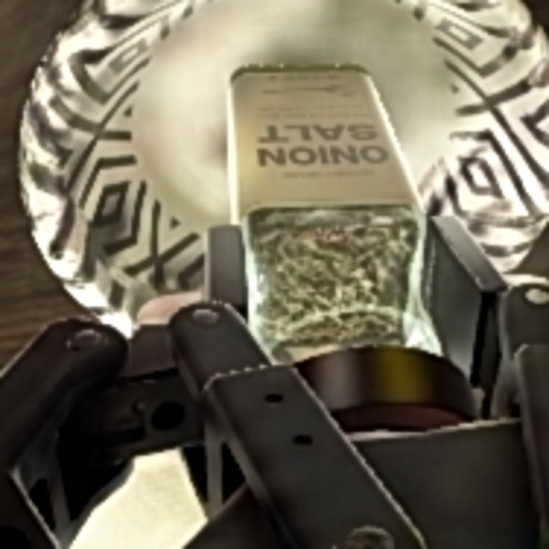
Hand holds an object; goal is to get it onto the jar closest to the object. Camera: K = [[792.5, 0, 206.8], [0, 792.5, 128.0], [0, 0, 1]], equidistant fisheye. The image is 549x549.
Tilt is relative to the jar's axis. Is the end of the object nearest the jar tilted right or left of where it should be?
right

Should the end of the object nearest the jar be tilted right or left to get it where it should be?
left

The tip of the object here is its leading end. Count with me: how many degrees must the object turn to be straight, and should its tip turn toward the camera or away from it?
4 degrees, away from the camera.

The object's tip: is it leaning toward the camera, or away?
toward

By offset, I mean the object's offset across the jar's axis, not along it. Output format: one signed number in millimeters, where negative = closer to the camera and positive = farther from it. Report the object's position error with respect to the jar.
-3.1

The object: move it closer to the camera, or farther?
Farther

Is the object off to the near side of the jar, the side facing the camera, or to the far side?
near
